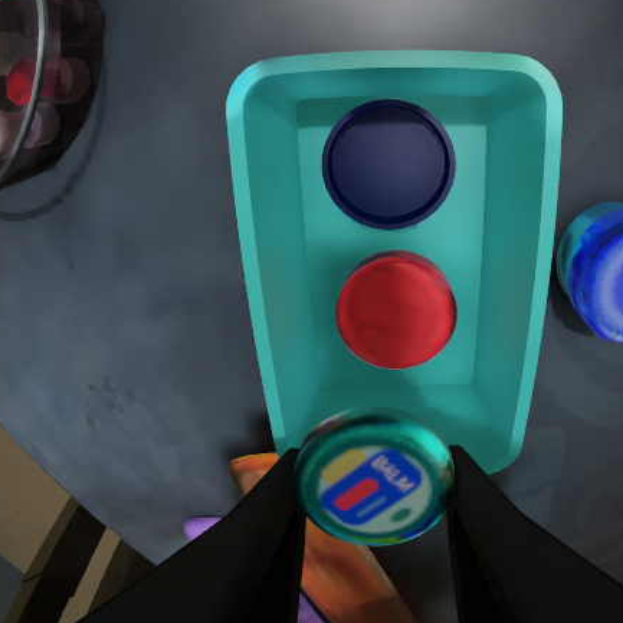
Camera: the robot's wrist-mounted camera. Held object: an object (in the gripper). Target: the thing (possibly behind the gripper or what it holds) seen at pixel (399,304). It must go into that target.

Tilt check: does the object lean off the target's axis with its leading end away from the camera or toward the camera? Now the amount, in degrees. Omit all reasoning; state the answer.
away, 8.6°
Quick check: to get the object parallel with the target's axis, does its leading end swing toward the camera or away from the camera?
toward
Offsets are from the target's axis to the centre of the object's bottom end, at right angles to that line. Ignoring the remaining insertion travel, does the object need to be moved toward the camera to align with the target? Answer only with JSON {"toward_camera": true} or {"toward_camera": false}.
{"toward_camera": true}
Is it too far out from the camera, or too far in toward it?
Too far out from the camera, 35 mm.
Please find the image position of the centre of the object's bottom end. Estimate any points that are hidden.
(374, 475)
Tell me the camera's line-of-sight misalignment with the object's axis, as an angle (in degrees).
36.7°
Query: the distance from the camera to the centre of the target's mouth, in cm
10.3 cm
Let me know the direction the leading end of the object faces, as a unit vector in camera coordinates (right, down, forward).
[0.00, -0.32, 0.95]
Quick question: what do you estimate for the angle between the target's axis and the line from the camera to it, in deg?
24.5°
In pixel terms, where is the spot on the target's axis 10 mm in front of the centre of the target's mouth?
(401, 325)
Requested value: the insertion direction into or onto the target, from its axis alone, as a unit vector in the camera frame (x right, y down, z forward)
[0.00, -0.45, 0.89]
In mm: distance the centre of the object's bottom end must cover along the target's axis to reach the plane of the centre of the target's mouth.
17 mm
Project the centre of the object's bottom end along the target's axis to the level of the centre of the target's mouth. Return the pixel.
(375, 427)
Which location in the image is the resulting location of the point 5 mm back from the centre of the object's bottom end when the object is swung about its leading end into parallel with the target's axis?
(374, 490)
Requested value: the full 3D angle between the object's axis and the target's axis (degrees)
8.6°
